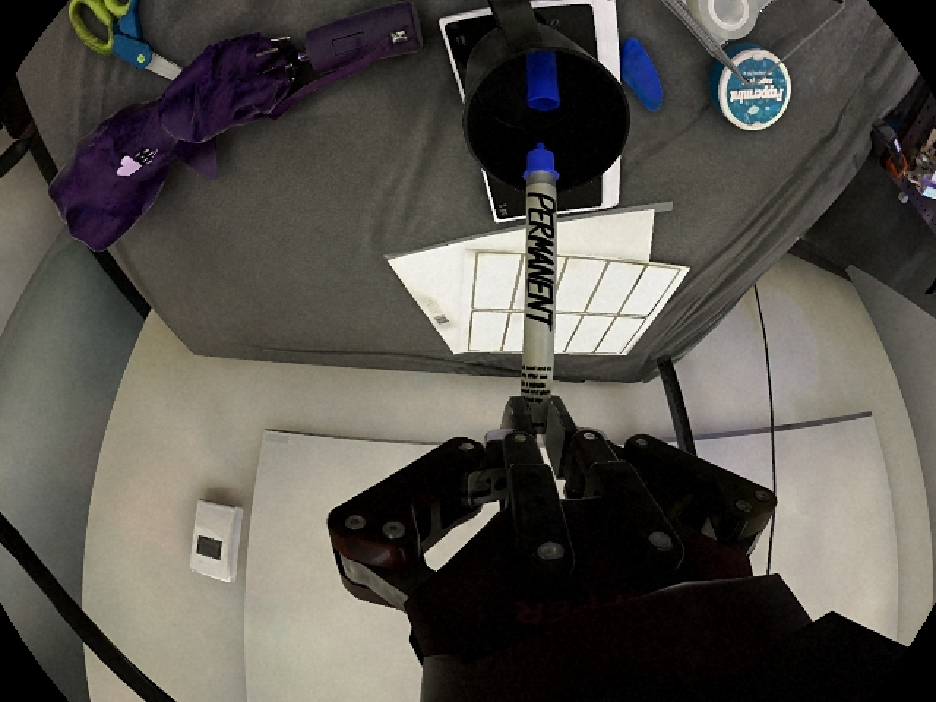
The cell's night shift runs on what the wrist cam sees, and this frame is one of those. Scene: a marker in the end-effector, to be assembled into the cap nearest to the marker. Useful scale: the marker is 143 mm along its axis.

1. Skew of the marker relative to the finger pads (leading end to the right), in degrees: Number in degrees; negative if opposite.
0
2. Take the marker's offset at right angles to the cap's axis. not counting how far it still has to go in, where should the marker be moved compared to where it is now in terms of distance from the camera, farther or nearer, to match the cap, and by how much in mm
farther, 10.1 mm
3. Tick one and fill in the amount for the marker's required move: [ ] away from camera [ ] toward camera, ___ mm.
Away from camera, 10.1 mm
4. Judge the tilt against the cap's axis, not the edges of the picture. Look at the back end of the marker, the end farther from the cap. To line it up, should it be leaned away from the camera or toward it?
Away
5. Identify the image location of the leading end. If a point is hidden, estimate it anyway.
(540, 142)
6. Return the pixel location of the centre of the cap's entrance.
(543, 103)
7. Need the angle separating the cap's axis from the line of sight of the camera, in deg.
63
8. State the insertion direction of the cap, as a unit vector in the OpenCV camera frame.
[0.01, -0.98, -0.20]
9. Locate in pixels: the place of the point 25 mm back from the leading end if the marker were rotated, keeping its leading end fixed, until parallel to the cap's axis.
(540, 188)
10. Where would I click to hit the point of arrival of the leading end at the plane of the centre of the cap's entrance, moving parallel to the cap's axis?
(538, 95)
